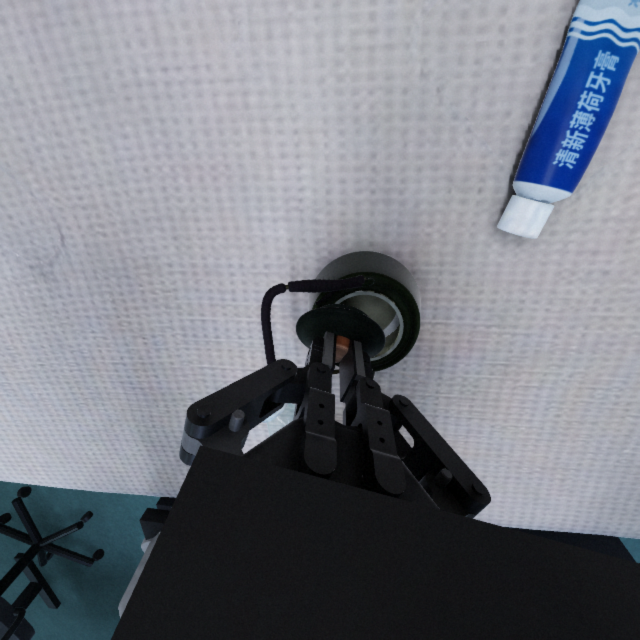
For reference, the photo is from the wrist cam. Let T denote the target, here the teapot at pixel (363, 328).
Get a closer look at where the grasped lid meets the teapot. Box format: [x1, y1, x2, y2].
[230, 190, 410, 370]
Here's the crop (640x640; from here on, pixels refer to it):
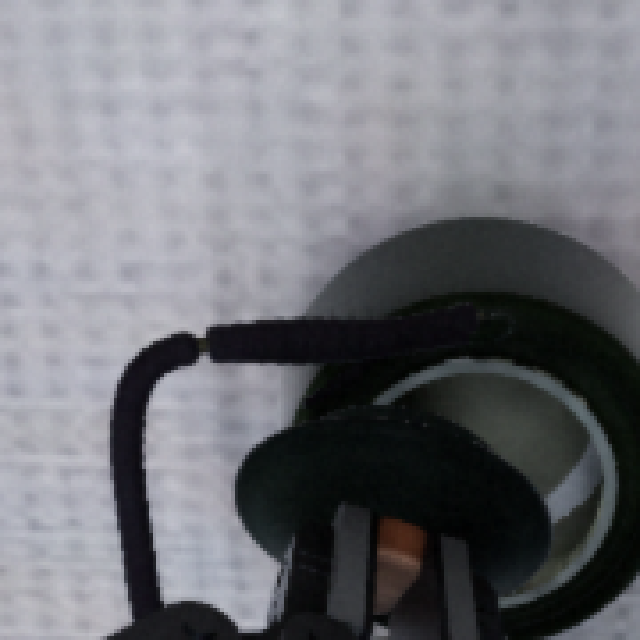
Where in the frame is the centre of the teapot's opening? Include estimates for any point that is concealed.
[475, 492]
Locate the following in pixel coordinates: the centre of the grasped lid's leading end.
[399, 472]
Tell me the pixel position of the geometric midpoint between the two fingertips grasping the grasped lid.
[384, 583]
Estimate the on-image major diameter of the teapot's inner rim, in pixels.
255
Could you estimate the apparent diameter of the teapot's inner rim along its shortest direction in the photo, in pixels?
226
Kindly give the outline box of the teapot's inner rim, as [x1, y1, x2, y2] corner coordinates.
[350, 372, 605, 601]
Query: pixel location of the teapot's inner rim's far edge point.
[468, 601]
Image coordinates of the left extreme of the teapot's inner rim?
[349, 485]
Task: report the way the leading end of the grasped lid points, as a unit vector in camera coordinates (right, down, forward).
[0.20, -0.80, 0.57]
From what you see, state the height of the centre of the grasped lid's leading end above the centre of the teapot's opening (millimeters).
17.2
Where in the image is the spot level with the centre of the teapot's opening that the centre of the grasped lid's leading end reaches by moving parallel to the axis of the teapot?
[404, 438]
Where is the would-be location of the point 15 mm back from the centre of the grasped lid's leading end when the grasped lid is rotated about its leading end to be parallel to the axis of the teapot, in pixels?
[395, 505]
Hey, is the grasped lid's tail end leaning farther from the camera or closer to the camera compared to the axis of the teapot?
Farther
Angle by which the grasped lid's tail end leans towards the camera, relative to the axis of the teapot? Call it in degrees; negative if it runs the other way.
-30.0
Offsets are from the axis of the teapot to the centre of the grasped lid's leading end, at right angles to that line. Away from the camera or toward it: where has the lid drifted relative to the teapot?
Toward it
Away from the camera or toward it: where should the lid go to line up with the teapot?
Away from it
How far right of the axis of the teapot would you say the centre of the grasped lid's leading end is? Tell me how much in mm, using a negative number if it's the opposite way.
-15.6
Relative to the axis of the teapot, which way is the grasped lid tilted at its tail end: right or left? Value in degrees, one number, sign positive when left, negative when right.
5.5
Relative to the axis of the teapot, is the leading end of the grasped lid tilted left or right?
Right
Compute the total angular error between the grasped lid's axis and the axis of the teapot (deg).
30.4
